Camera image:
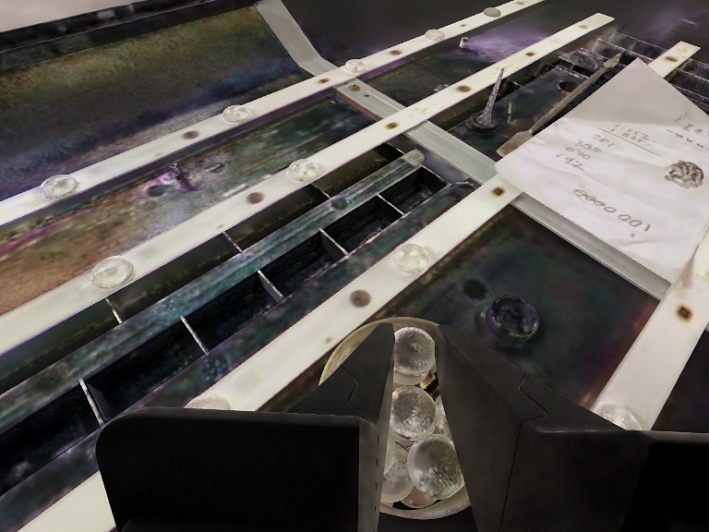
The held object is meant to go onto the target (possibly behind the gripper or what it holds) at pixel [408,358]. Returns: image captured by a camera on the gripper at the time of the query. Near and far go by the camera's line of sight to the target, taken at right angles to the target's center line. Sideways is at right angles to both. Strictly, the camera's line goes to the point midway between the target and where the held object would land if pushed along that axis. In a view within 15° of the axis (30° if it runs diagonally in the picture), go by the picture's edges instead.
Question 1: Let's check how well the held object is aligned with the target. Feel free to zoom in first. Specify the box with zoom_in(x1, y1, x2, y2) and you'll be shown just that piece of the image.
zoom_in(370, 310, 470, 410)
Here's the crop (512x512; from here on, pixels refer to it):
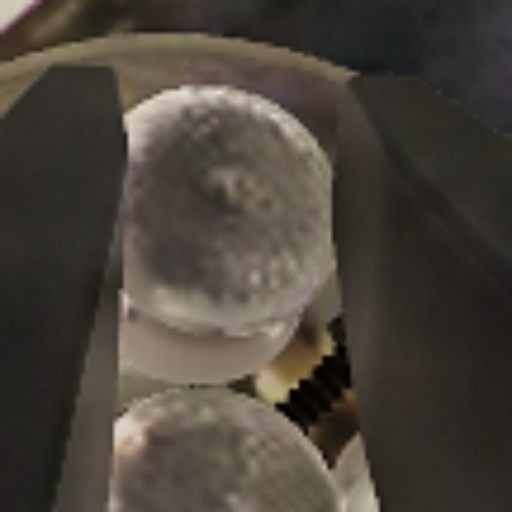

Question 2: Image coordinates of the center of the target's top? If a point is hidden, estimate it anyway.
(195, 248)

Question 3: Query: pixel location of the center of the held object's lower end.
(212, 211)

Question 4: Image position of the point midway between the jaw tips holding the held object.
(208, 152)

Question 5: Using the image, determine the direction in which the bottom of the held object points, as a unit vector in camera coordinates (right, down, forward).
[0.01, 0.50, 0.86]

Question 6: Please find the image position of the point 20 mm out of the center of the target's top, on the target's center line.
(253, 116)

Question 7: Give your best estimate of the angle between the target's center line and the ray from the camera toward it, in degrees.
23

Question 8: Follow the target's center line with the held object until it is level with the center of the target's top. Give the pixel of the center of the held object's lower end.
(196, 247)

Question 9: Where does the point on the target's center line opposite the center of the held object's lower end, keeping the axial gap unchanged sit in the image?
(211, 212)

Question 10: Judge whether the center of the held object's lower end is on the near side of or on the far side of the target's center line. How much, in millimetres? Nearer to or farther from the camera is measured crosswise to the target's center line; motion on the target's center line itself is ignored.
0.1 mm to the far side

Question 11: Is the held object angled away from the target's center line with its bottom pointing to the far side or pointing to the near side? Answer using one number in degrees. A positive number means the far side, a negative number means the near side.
6

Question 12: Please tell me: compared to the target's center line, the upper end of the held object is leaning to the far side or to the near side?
Near side
